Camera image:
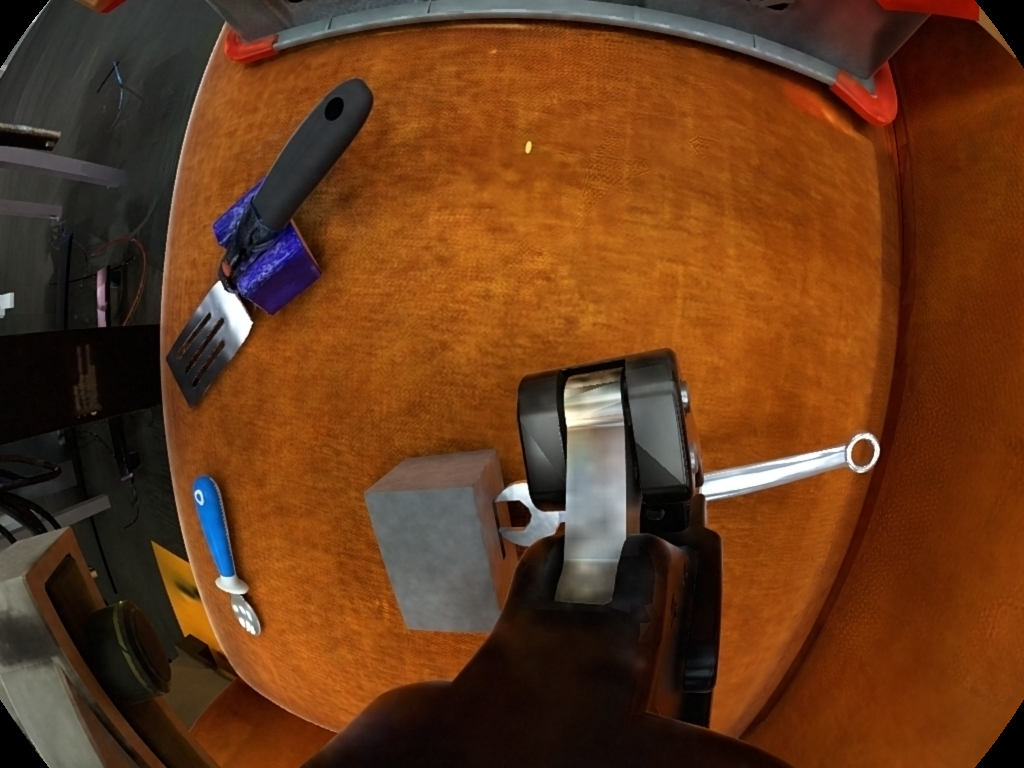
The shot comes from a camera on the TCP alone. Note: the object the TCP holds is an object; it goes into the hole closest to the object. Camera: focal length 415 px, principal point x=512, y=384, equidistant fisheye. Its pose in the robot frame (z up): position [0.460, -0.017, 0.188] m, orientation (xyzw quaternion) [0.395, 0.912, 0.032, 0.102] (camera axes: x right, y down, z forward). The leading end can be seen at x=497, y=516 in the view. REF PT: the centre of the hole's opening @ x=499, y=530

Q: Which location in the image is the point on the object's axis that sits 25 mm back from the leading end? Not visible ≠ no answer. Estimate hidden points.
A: x=554, y=510
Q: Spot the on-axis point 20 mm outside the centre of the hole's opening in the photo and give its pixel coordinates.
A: x=544, y=526
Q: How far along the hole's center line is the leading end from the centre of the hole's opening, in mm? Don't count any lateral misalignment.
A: 0.7 mm
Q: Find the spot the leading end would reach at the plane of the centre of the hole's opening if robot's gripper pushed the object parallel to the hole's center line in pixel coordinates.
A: x=495, y=516
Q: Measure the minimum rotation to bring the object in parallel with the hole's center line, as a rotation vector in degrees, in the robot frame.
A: [-3, -4, -3]
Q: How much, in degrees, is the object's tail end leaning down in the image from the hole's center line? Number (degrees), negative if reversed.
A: -1
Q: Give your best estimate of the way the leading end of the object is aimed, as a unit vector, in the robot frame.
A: [0.82, -0.57, -0.08]
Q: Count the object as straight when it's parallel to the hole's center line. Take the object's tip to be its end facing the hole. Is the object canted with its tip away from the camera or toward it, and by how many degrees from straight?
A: Tip away from the camera, 5°
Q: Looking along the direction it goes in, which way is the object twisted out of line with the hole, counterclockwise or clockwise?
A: It's twisted 9° clockwise out of line.
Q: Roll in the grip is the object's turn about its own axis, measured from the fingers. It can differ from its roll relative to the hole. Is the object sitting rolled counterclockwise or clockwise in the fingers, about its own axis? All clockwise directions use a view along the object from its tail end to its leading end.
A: Clockwise
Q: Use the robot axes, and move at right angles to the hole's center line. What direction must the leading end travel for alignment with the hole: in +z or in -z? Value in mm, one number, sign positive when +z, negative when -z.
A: -1.4
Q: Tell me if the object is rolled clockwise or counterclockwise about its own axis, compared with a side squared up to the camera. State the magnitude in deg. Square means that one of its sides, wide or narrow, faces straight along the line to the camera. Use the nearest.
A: 17° counterclockwise
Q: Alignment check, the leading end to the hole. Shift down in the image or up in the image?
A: Down
